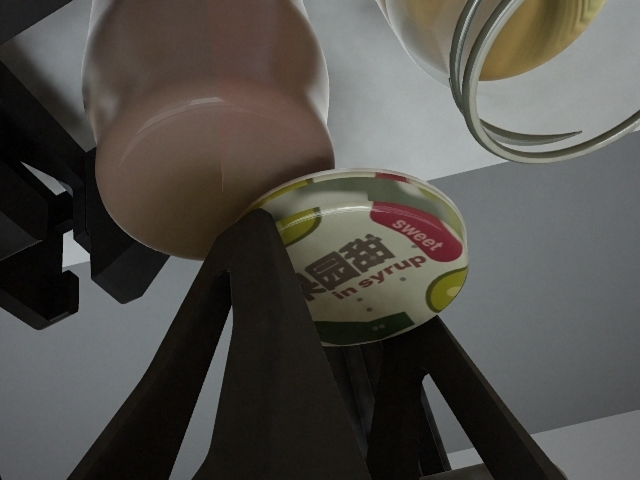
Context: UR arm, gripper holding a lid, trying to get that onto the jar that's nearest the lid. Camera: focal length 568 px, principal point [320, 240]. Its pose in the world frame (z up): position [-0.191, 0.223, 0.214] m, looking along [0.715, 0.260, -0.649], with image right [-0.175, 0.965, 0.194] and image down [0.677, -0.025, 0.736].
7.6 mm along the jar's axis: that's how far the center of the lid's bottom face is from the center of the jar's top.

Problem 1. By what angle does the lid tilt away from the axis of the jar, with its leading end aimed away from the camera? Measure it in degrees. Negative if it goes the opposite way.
0
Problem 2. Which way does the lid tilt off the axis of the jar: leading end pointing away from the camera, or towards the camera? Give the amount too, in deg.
0°
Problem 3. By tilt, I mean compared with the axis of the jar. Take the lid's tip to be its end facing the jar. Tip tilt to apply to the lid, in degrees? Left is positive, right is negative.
+7°
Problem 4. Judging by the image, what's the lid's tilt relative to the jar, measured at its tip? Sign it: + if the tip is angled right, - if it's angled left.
7°
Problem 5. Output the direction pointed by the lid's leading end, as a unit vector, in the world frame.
[-0.04, 0.11, -0.99]
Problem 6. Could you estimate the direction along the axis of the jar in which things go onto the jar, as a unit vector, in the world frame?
[0.00, 0.00, -1.00]
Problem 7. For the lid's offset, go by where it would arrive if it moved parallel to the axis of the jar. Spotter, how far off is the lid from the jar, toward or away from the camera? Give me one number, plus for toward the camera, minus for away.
-21.5 mm
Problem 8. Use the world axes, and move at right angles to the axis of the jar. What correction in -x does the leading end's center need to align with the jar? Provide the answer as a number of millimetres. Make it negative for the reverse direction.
13.8
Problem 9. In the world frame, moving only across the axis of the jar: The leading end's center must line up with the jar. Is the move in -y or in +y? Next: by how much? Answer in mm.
-y, 29.8 mm
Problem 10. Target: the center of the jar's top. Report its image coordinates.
[222, 192]
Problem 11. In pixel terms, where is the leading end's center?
[345, 254]
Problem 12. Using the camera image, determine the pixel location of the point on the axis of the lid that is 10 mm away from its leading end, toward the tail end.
[349, 288]
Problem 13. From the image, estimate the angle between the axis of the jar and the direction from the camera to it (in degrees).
43°
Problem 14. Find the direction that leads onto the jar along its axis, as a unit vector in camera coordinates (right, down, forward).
[-0.19, -0.74, 0.65]
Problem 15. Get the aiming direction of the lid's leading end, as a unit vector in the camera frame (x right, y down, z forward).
[-0.08, -0.76, 0.64]
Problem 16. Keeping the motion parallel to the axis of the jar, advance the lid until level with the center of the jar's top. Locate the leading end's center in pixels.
[338, 232]
